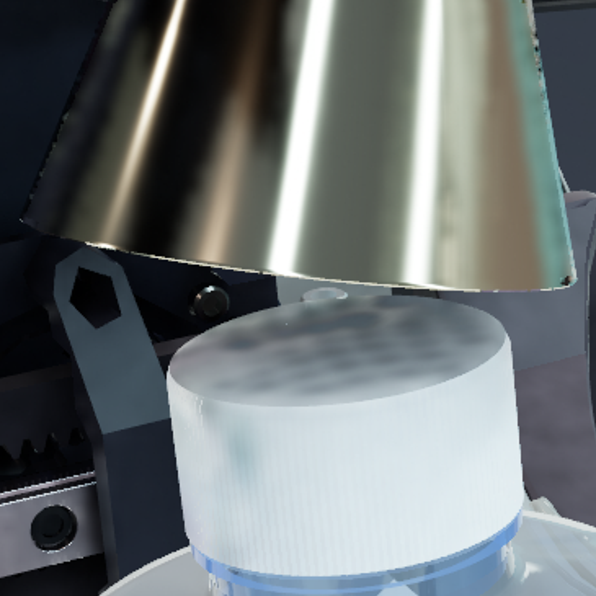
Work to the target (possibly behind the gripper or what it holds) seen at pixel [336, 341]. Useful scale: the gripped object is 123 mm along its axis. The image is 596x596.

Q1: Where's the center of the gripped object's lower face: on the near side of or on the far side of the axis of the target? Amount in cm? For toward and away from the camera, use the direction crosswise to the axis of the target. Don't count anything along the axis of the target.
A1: Near side, 0.60 cm
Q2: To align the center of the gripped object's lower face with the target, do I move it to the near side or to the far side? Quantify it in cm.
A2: Far side, 0.60 cm
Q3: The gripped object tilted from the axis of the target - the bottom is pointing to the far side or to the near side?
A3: Near side
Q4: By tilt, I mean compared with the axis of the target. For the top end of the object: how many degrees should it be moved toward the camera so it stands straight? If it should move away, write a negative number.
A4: +11°
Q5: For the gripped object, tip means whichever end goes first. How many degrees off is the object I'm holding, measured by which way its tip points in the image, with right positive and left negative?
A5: -12°
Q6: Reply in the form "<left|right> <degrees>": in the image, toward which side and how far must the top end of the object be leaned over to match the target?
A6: left 12
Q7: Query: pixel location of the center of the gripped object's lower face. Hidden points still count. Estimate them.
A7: (298, 247)
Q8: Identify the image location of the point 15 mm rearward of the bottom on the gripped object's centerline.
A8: (316, 88)
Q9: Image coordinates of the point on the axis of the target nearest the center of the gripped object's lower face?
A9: (325, 227)
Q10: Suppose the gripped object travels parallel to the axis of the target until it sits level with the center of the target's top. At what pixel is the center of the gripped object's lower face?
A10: (310, 363)
